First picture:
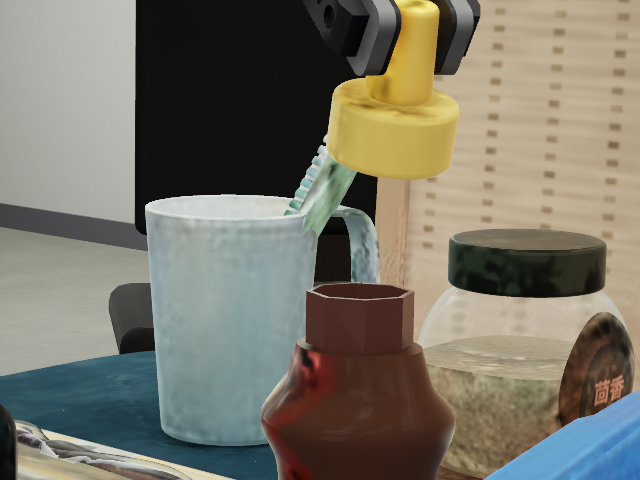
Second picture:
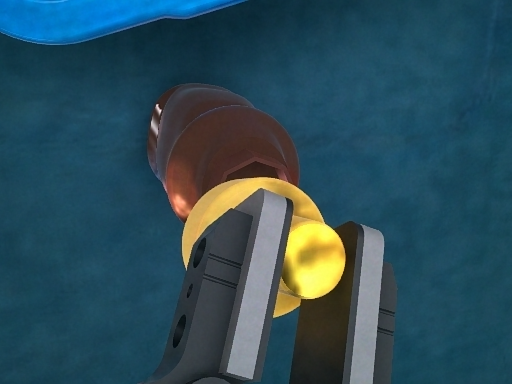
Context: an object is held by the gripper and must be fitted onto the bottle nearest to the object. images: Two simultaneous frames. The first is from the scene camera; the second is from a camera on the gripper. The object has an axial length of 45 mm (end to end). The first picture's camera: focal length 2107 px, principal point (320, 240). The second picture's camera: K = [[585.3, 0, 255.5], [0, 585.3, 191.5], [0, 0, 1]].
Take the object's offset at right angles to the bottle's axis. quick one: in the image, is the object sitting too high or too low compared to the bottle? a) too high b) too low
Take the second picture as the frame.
b
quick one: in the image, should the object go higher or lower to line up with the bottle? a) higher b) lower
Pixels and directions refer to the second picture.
a
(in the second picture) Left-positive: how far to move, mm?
-12 mm
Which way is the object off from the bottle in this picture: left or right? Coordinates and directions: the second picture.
left
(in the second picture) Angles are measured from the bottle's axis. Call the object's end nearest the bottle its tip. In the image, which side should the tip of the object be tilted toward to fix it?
Right
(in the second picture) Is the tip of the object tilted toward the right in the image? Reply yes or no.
no
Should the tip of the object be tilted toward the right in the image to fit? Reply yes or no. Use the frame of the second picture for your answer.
yes
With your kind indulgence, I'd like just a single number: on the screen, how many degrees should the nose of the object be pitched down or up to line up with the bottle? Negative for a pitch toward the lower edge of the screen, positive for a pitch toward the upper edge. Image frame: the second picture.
+14°
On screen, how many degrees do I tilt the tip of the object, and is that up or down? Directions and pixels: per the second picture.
14°, up
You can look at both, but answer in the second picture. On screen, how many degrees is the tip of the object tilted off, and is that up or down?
14°, down
